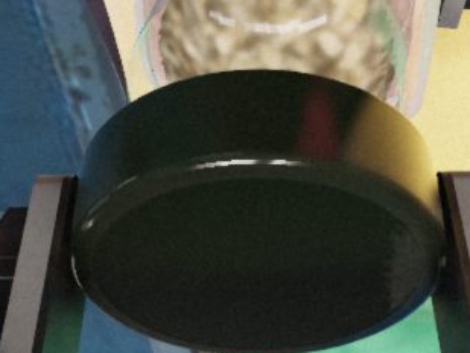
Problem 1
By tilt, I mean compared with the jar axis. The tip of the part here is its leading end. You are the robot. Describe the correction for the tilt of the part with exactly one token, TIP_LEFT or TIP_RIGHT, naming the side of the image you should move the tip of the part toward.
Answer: TIP_RIGHT
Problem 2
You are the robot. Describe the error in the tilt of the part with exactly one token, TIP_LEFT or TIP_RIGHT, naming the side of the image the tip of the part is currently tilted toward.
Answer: TIP_LEFT
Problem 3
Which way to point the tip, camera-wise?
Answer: Away from the camera.
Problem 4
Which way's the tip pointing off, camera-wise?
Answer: Toward the camera.
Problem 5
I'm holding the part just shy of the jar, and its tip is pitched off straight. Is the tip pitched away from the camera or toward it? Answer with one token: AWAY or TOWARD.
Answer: TOWARD
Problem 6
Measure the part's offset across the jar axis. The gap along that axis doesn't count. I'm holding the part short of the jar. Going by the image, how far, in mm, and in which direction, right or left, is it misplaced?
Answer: 4 mm, right
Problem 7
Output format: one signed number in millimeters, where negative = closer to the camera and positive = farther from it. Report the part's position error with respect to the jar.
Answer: -3
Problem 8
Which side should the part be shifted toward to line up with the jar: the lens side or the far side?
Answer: the far side
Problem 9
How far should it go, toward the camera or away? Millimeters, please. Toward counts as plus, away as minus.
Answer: -3 mm
